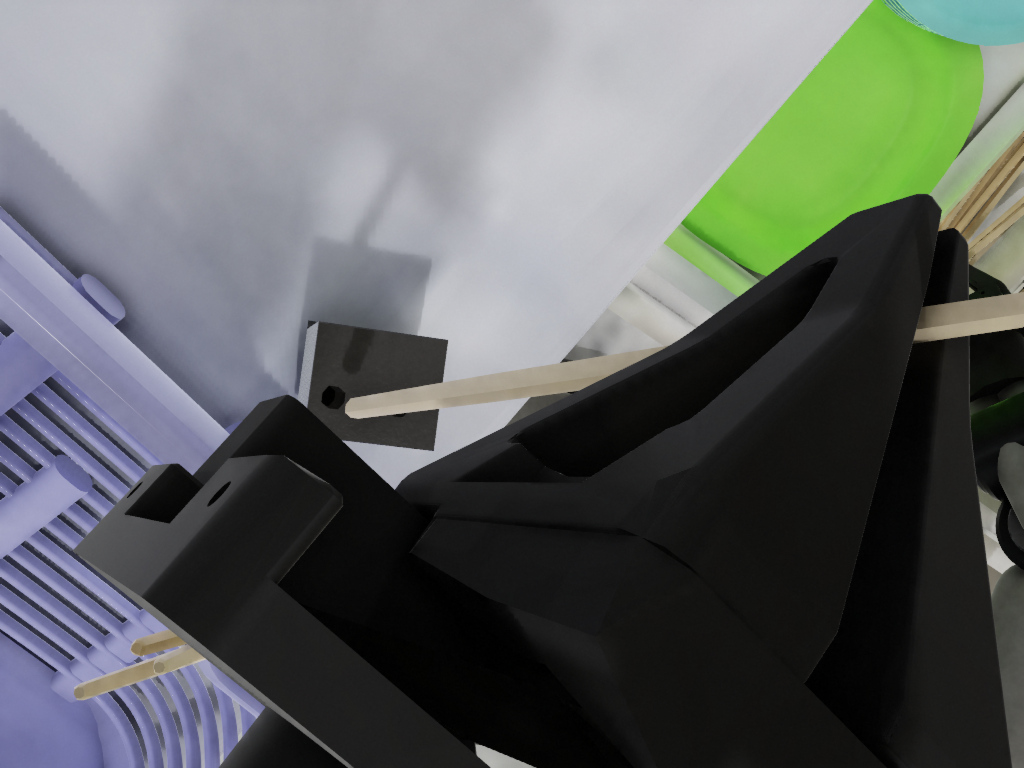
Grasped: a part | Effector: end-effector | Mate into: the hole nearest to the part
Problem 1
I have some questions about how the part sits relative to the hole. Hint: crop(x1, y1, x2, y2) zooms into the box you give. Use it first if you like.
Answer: crop(300, 360, 400, 460)
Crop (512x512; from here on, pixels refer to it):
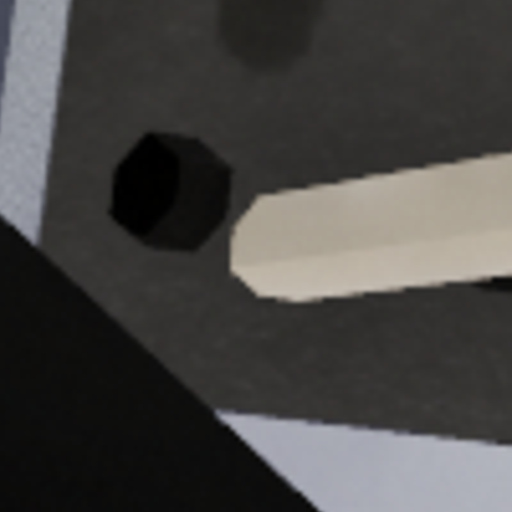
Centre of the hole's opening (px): x=171, y=192
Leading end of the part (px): x=273, y=249
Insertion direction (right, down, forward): [-0.25, -0.01, 0.97]
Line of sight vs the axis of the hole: 5 deg
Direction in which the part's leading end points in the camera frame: [-0.47, 0.07, 0.88]
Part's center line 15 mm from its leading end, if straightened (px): x=301, y=258
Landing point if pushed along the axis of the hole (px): x=239, y=238
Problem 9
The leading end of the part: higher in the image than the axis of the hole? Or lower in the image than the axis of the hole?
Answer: Lower
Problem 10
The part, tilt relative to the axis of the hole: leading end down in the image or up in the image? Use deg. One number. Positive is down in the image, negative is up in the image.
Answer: 5
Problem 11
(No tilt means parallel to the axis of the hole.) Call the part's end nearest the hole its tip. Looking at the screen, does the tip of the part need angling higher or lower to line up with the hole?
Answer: Higher
